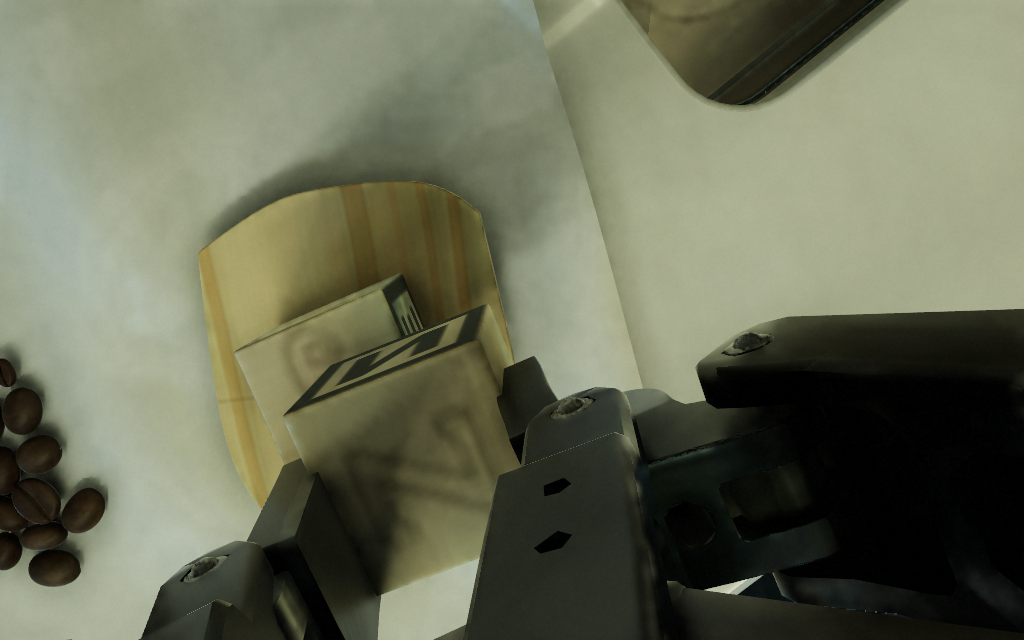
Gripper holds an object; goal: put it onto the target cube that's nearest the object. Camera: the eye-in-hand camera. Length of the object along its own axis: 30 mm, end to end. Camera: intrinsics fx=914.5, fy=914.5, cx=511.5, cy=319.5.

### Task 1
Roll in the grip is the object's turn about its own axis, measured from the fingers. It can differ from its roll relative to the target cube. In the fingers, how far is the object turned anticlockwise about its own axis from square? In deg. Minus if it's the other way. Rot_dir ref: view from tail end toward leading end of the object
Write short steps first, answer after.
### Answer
Across its leading end, its midline runs from [362, 443] to [521, 381]
Square in the fingers, that would run from [363, 445] to [520, 379]
So it's rolled about 1° clockwise
So: -1
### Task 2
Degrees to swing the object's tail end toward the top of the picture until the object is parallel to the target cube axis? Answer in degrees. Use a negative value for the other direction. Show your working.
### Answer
Leading end at [441, 412]
30 mm back along its center line: [424, 471]
If it were straight, that would be at [425, 463]
The difference has a component of 7.8 px toward the bottom of the picture
At about 6.93 px/mm, that's 7.8 / 6.93 = 1.1 mm
Its tail end leans asin(1.1 / 30) = 2° that way, so its leading end points toward the top of the picture
So: 2
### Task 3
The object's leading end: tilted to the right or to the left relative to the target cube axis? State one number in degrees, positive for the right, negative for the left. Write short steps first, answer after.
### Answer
Leading end at [441, 412]
30 mm back along its center line: [424, 471]
If it were straight, that would be at [425, 463]
The difference has a component of 0.7 px to the left
At about 7.16 px/mm, that's 0.7 / 7.16 = 0.1 mm
Its tail end leans asin(0.1 / 30) = 0° that way
So: 0
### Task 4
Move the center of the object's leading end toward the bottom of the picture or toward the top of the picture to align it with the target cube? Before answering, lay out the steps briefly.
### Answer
Leading end at [441, 412], target cube at [339, 394]
Gap along the axis ≈ 6.4 mm
Pushed straight on, it lands at [444, 404]
Its miss has a component of 9.1 px toward the bottom of the picture
Scale that way ≈ 5.47 px/mm
Offset = 9.1 / 5.47 = 1.7 mm
So: Up
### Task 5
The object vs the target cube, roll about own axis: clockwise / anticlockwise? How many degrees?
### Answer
1° clockwise
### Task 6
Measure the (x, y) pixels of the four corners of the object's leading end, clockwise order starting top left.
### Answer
[328, 365], [488, 302], [553, 458], [396, 518]
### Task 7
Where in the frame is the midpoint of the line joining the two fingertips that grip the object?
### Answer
[436, 464]
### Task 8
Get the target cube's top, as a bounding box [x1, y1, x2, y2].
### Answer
[228, 286, 448, 499]
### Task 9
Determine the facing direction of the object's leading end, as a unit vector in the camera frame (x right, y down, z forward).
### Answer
[0.00, -0.17, 0.98]
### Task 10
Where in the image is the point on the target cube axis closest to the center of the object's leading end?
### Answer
[332, 403]
